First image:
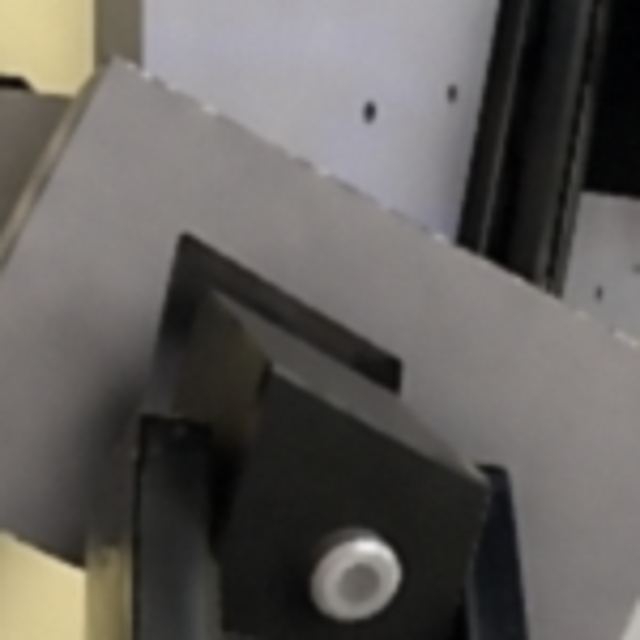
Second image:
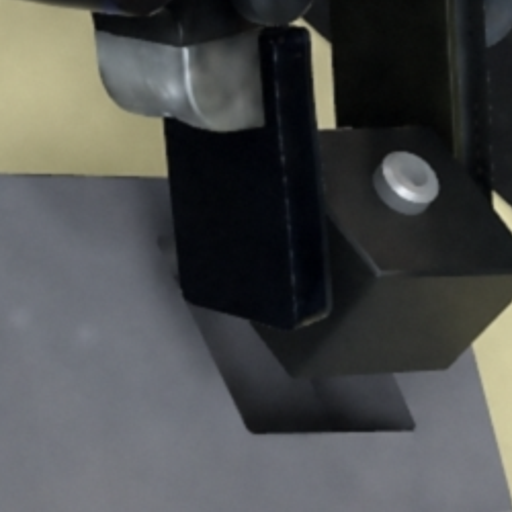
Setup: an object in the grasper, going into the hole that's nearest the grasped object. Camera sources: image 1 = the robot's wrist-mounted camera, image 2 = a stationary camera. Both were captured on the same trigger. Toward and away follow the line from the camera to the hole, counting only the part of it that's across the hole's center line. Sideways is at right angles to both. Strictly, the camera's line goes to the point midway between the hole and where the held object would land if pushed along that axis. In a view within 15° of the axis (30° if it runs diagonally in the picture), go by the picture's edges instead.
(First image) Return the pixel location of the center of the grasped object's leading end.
(280, 447)
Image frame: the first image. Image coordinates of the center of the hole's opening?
(275, 426)
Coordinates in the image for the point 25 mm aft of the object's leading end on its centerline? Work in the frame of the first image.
(357, 551)
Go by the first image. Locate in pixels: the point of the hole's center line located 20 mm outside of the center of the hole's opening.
(336, 444)
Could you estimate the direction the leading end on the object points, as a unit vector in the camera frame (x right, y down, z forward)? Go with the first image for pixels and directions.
[-0.32, -0.14, 0.94]
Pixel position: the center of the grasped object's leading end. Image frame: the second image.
(318, 307)
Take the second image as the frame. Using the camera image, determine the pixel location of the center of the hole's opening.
(290, 336)
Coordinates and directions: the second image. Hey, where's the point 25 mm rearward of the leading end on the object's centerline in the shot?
(407, 200)
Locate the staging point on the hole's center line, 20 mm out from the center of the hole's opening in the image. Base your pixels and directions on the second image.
(383, 290)
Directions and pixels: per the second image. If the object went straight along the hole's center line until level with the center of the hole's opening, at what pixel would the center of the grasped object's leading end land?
(290, 322)
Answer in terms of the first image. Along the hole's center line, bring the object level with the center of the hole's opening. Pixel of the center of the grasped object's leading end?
(263, 441)
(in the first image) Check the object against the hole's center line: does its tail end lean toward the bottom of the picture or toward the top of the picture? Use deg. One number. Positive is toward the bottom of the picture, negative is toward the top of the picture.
15
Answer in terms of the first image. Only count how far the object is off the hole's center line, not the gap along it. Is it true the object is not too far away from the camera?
Yes
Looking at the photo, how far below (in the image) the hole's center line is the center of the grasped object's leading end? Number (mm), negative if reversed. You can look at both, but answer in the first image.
2
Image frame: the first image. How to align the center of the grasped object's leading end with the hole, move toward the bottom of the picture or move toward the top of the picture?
up
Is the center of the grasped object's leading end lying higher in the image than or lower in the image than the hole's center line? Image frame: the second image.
higher
